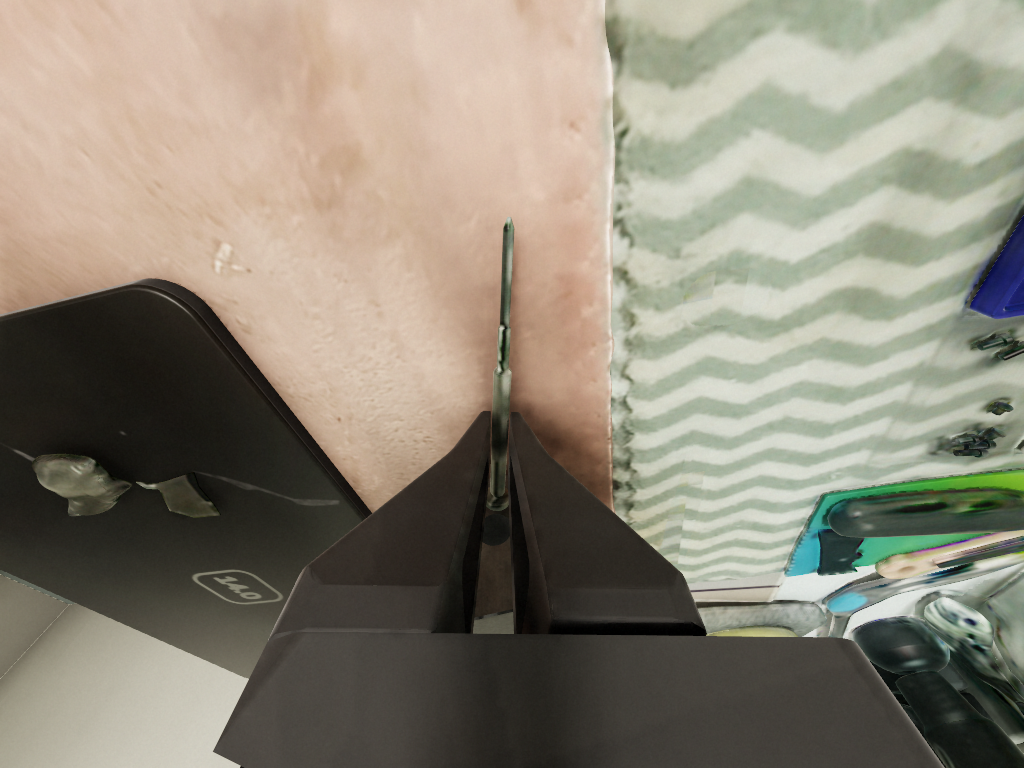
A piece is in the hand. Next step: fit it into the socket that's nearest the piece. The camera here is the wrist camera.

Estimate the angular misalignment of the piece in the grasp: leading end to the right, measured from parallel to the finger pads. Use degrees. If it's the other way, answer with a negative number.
0
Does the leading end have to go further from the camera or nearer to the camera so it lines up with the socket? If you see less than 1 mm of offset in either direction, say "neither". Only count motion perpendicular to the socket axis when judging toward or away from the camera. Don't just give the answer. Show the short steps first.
Leading end at [497, 501], socket at [494, 529]
Gap along the axis ≈ 2.4 mm
Pushed straight in, it lands at [497, 505]
Its miss has a component of 22.2 px further from the camera
Scale that way ≈ 2.28 px/mm
Offset = 22.2 / 2.28 = 9.7 mm
Final answer: Nearer
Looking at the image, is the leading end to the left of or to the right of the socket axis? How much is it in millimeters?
3.0 mm right
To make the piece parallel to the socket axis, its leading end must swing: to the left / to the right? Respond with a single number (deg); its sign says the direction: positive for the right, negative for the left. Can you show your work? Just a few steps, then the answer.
Leading end at [497, 501]
50 mm back along its center line: [501, 396]
If it were straight, that would be at [477, 405]
The difference has a component of 25.9 px to the right
At about 3.16 px/mm, that's 25.9 / 3.16 = 8.2 mm
Its rear end leans asin(8.2 / 50) = 9° that way, so its leading end points to the left
Final answer: 9
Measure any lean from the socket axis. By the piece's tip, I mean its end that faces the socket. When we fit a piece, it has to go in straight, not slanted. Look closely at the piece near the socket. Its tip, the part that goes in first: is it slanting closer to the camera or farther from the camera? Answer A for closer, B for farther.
A
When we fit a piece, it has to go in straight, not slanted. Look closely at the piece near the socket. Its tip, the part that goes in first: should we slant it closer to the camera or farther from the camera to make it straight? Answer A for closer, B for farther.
B
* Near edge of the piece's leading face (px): [499, 512]
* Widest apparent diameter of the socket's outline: 35 px
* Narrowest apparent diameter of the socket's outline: 31 px
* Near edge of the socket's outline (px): [498, 545]
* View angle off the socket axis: 32°
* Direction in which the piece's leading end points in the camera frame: [-0.05, 0.86, 0.52]
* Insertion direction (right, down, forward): [0.10, 0.80, 0.59]
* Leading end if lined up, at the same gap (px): [494, 525]
